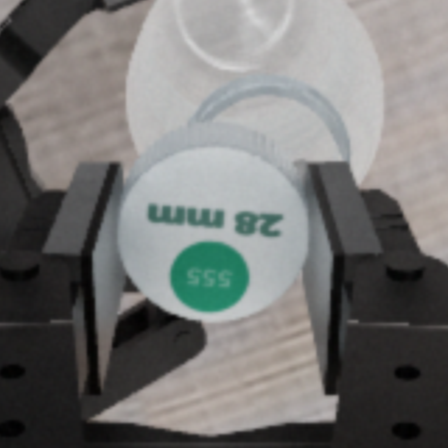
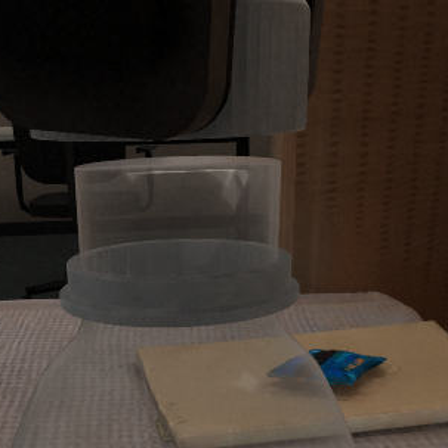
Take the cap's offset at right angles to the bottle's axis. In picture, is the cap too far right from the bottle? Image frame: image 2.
No
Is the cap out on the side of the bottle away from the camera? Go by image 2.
No
